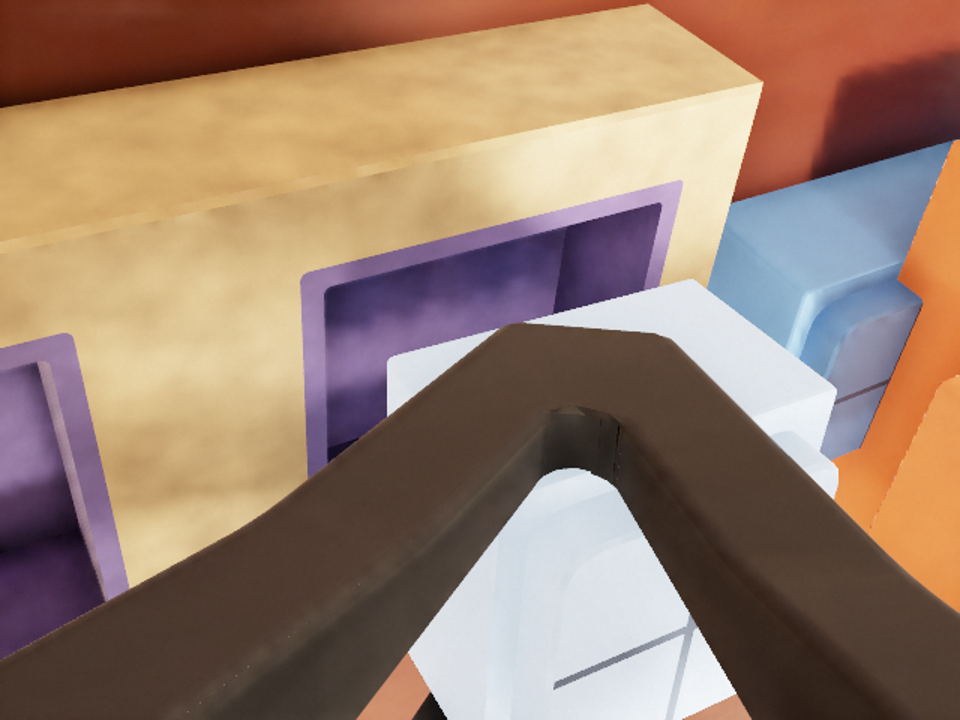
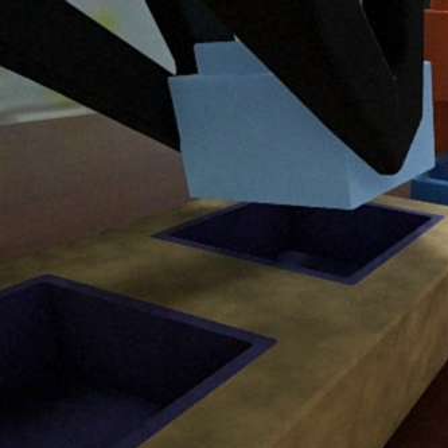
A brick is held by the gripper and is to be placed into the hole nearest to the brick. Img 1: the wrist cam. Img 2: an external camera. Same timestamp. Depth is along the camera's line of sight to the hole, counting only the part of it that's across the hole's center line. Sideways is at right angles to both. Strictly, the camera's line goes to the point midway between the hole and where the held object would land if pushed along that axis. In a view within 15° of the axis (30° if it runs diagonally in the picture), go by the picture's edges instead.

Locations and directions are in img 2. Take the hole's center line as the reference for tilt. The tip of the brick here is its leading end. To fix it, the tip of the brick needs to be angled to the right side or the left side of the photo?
It needs to be angled to the left side.
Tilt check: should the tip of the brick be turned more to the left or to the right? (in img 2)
left
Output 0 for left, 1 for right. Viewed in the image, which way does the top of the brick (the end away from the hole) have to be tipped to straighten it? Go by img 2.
1
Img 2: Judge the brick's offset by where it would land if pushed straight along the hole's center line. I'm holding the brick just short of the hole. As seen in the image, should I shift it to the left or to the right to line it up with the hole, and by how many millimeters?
To the left, 1.8 mm
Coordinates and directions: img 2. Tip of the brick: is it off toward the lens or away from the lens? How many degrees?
Toward the lens, 2.8°
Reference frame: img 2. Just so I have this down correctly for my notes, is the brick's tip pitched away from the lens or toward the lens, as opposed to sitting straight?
Toward
